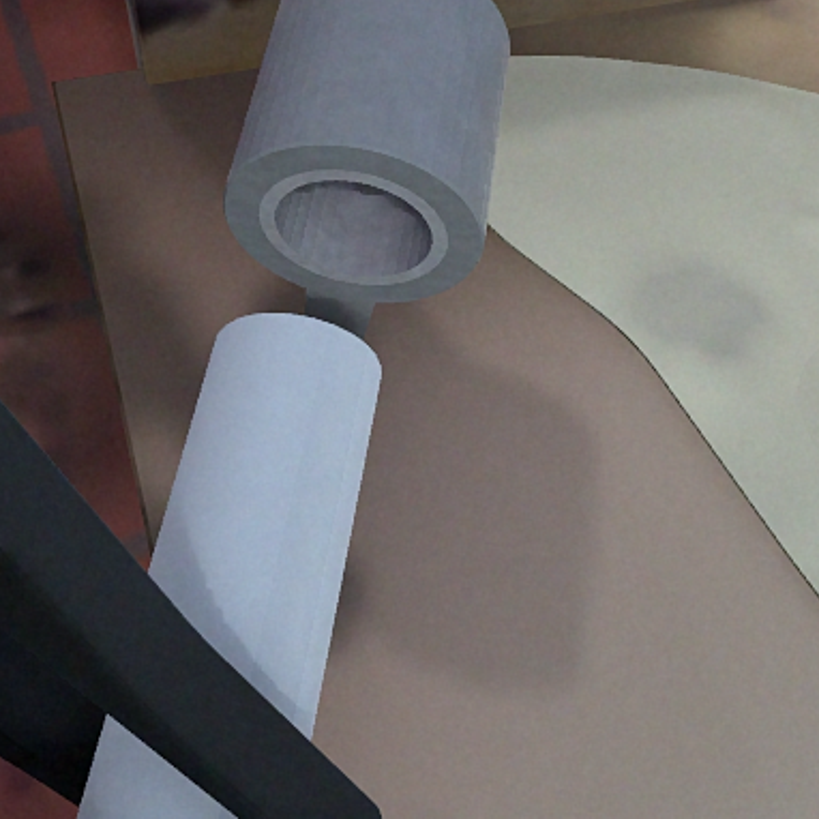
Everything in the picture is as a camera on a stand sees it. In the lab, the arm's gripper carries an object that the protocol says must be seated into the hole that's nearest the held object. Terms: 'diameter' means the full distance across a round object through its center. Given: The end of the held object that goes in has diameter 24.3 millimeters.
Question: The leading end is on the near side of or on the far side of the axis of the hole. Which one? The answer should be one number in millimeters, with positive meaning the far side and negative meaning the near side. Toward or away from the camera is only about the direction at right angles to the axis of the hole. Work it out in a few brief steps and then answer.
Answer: Leading end at (299, 357), hole at (353, 231)
Gap along the axis ≈ 34.7 mm
Pushed straight in, it lands at (341, 174)
Its miss has a component of 52.7 px to the near side
Scale that way ≈ 3.57 px/mm
Offset = 52.7 / 3.57 = 14.8 mm
So: -14.8
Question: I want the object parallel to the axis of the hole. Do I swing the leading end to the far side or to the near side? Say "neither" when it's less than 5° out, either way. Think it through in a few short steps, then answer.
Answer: If it were straight, the object would be seen about 61° from end-on
It's seen about 61° from end-on
Its back end leans 61 - 61 = 0°
So: neither
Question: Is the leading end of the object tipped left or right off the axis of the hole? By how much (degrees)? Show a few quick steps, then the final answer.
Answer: Leading end at (299, 357)
50 mm back along its center line: (215, 708)
If it were straight, that would be at (219, 709)
The difference has a component of 3.7 px left
At about 8.34 px/mm, that's 3.7 / 8.34 = 0.4 mm
Its back end leans asin(0.4 / 50) = 0° that way
So: 0°
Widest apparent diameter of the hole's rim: 160 px
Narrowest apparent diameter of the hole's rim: 92 px
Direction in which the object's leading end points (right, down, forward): [0.10, -0.83, 0.55]
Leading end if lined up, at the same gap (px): (316, 407)
